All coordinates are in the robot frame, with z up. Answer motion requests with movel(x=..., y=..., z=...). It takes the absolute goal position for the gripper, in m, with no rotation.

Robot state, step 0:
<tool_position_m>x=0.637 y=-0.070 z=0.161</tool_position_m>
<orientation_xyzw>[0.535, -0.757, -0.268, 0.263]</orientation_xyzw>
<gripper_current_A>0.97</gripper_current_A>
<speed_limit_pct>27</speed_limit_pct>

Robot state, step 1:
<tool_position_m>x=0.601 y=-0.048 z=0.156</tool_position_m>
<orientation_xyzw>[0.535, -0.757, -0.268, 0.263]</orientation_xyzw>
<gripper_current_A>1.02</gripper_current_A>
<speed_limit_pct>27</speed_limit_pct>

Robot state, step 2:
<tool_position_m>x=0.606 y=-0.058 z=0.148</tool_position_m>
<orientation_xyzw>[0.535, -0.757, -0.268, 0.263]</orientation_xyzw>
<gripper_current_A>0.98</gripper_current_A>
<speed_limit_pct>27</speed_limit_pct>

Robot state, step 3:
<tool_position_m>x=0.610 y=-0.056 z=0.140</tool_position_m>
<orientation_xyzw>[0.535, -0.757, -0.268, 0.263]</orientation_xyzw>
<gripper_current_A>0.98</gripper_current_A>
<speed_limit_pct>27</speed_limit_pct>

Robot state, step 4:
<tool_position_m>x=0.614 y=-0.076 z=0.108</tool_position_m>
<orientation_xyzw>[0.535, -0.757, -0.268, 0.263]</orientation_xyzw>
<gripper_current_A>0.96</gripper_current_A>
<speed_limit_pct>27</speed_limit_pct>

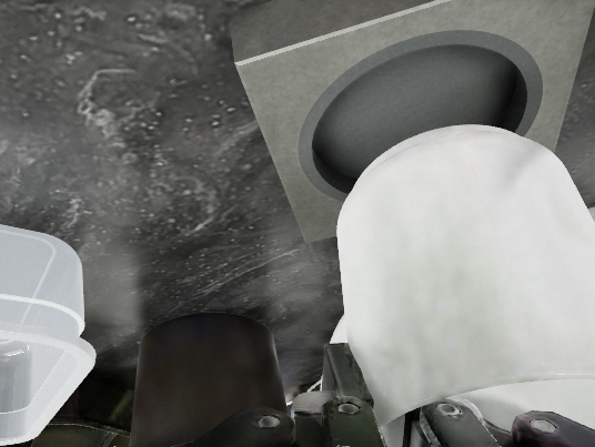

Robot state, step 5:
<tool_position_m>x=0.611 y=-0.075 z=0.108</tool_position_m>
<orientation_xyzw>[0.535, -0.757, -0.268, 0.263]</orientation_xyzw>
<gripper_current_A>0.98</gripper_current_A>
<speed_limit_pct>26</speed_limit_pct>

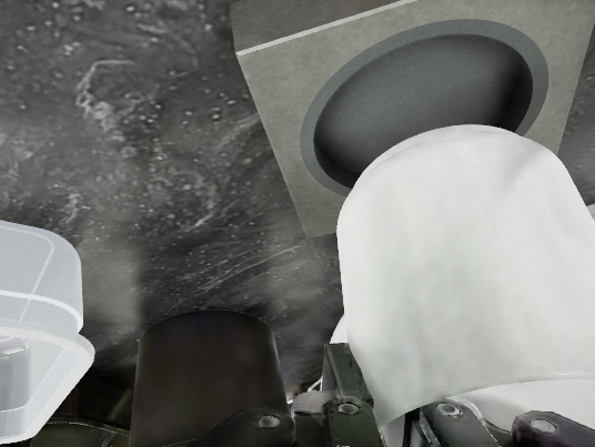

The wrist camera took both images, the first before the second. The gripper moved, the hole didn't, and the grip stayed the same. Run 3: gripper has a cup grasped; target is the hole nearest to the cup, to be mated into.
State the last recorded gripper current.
0.98 A

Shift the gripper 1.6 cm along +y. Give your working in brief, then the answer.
Now at x=0.611 y=-0.075 z=0.108
Move by x=0.000 y=0.016 z=0.000
x: 0.611 + 0.000 = 0.611
y: -0.075 + 0.016 = -0.059
z: 0.108 + 0.000 = 0.108
=> movel(x=0.611, y=-0.059, z=0.108)
